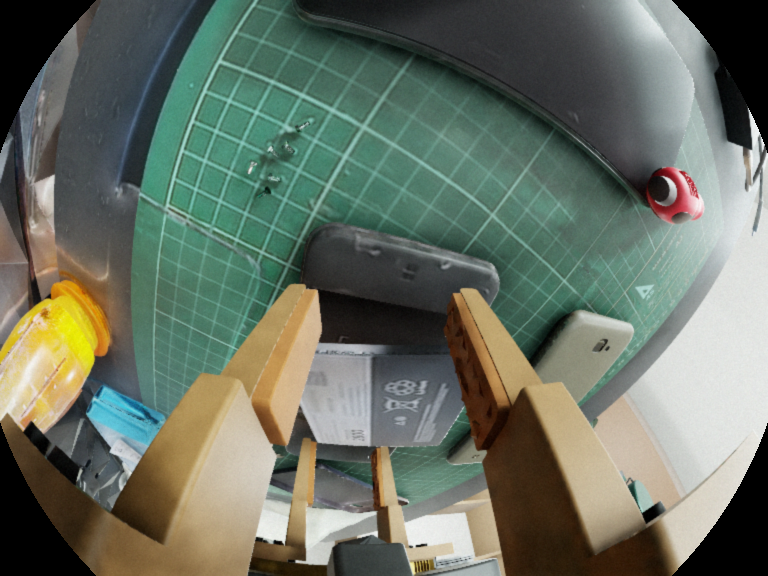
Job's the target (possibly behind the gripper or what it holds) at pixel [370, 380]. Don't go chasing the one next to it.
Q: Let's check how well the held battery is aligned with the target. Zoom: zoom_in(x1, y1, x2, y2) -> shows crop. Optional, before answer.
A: zoom_in(190, 200, 530, 540)
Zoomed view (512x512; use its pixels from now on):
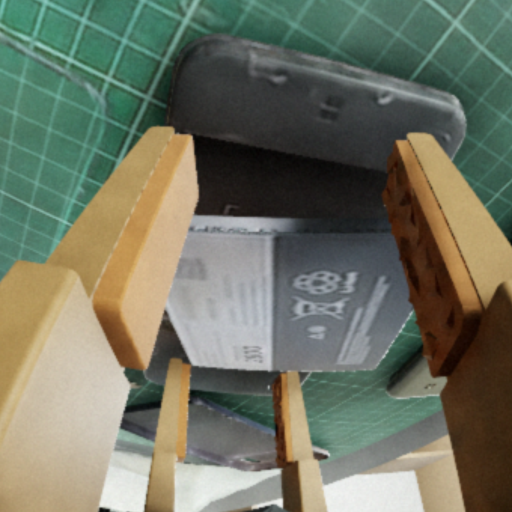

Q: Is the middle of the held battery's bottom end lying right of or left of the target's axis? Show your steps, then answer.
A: Leading end at (288, 311), target at (271, 272)
Gap along the axis ≈ 16.0 mm
Pushed straight in, it lands at (283, 262)
Its miss has a component of 13.5 px right
Scale that way ≈ 3.64 px/mm
Offset = 13.5 / 3.64 = 3.7 mm
So: Right

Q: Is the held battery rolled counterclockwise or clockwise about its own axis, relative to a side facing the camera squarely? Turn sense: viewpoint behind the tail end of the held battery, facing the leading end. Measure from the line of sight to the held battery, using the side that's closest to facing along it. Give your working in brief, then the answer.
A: Across its leading end, its midline runs from (170, 303) to (405, 309)
Square to the camera, that would run from (171, 305) to (406, 308)
So it's rolled about 2° clockwise
So: Clockwise

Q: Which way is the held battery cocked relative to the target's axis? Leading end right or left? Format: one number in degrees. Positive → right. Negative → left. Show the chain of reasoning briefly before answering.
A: Leading end at (288, 311)
10 mm back along its center line: (288, 348)
If it were straight, that would be at (291, 345)
The difference has a component of 4.0 px left
At about 4.31 px/mm, that's 4.0 / 4.31 = 0.9 mm
Its tail end leans asin(0.9 / 10) = 5° that way, so its leading end points right
So: 5

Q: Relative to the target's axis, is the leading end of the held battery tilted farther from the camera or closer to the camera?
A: Closer

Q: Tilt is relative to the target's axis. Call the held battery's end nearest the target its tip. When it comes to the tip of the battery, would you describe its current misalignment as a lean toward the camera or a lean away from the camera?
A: Toward

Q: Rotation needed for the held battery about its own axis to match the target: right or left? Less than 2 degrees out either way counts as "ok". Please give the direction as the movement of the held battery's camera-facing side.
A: Right

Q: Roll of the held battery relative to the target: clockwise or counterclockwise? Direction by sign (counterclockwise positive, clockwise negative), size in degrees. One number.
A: 14

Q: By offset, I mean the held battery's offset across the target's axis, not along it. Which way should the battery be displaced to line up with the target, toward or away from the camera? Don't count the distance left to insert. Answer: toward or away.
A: away

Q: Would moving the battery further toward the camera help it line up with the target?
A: No
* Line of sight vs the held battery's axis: 64 degrees
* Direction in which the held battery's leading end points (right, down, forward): [0.01, -0.64, 0.77]
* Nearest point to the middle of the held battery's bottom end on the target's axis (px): (274, 320)
